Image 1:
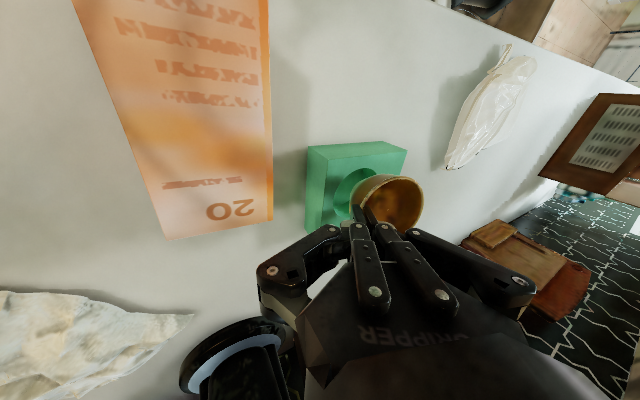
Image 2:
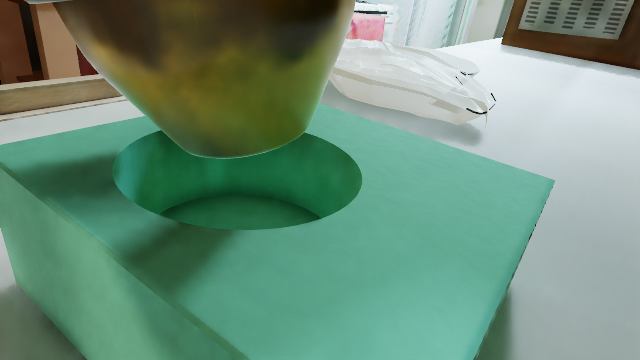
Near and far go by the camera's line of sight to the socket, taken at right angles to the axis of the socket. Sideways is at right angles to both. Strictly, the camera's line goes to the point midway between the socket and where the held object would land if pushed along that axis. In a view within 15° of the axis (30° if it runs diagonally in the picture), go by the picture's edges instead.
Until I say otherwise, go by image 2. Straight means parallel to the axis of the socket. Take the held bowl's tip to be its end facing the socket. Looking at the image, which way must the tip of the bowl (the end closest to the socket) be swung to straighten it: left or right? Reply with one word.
left

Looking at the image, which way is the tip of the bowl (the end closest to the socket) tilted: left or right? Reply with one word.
right

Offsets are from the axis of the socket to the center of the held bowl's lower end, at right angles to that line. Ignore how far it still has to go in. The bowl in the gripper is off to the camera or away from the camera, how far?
Away from the camera, 5.2 mm.

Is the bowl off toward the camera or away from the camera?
away from the camera
